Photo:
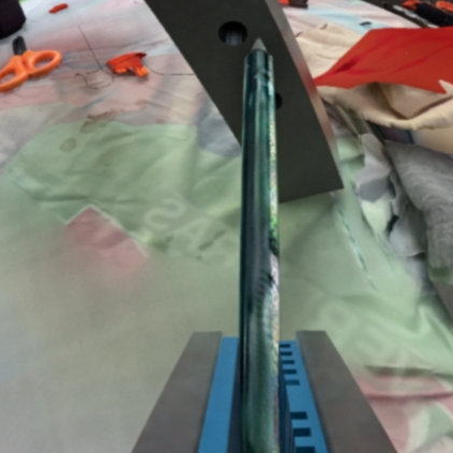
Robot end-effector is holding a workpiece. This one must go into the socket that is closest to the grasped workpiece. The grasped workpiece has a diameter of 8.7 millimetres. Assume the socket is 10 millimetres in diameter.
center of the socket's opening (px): [232, 33]
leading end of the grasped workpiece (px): [258, 38]
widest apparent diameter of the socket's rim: 30 px
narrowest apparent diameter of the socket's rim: 24 px
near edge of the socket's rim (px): [233, 21]
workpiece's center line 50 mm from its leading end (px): [259, 134]
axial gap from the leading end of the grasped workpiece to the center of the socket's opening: 5.6 mm
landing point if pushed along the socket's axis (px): [258, 32]
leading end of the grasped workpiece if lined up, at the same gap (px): [232, 39]

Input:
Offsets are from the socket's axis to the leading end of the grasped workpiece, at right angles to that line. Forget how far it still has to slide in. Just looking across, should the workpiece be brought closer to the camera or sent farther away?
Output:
farther away

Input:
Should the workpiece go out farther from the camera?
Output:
Yes

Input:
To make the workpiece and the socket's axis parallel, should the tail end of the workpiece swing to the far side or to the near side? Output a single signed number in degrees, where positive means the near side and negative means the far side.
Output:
8

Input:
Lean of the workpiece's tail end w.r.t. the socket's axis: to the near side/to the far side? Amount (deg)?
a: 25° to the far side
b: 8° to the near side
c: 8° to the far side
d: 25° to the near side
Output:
c

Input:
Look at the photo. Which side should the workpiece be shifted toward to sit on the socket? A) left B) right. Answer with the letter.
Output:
A

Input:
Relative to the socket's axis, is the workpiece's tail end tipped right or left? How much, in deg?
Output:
right, 1°

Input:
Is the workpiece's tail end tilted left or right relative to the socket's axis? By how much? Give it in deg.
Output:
right, 1°
